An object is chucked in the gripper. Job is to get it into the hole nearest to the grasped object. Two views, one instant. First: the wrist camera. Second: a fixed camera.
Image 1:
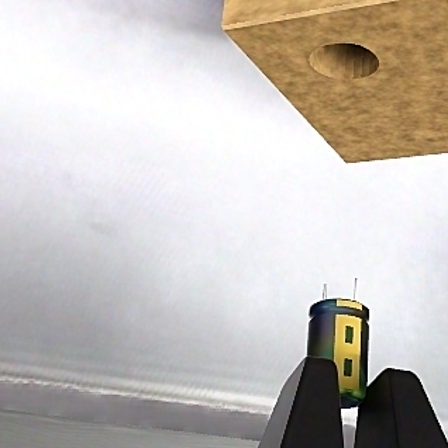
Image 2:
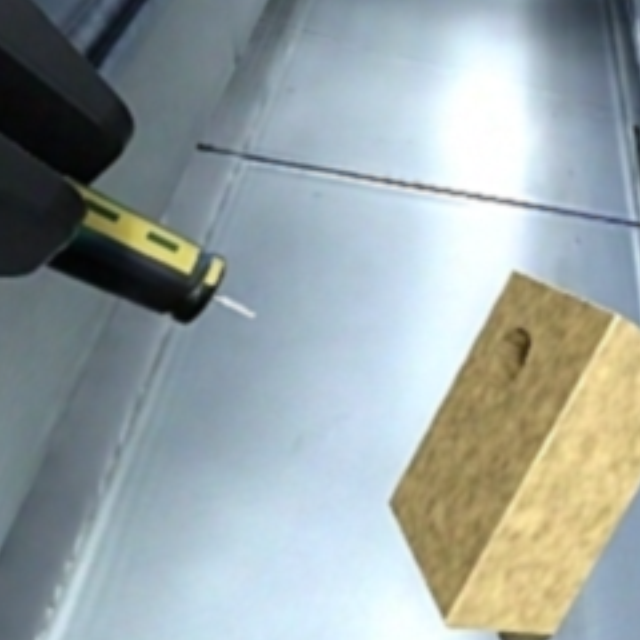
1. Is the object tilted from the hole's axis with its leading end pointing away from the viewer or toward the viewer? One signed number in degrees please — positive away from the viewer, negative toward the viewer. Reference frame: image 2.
5
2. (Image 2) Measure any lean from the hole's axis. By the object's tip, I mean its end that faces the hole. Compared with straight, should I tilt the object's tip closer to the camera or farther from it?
Closer to the camera.
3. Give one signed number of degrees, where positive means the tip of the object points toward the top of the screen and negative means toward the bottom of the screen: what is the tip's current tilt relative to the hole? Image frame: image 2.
-4
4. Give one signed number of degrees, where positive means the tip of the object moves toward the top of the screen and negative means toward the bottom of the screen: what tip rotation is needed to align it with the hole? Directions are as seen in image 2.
4
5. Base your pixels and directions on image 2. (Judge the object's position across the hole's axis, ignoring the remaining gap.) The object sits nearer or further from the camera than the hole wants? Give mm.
Further, 3 mm.
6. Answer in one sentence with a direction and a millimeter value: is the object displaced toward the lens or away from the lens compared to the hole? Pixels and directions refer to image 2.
It is displaced 3 mm away from the lens.
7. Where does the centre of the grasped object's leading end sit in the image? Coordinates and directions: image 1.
(340, 281)
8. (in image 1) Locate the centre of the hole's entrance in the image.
(344, 61)
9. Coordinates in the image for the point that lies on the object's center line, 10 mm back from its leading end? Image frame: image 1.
(337, 348)
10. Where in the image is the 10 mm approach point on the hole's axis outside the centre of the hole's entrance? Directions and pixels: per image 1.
(339, 124)
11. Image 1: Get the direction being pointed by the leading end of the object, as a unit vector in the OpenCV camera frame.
[0.06, -0.90, 0.43]
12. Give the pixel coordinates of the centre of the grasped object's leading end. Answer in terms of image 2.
(250, 312)
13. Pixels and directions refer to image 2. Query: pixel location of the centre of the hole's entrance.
(508, 358)
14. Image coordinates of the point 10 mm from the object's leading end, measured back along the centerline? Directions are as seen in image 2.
(139, 260)
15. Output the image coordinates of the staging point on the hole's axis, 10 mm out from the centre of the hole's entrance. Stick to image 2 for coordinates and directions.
(448, 328)
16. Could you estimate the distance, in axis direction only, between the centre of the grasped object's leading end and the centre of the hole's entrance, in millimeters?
30 mm
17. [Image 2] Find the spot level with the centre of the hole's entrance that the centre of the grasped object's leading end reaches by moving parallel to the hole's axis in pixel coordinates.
(477, 403)
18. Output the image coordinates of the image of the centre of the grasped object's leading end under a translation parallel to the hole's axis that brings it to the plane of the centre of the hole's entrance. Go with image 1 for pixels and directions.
(356, 91)
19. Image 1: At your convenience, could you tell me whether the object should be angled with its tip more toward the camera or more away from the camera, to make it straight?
Toward
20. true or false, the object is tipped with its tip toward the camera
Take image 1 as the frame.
false
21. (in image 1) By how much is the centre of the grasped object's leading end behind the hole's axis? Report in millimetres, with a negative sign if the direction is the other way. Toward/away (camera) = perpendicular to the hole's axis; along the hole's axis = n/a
8
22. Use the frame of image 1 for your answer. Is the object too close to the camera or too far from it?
Too far
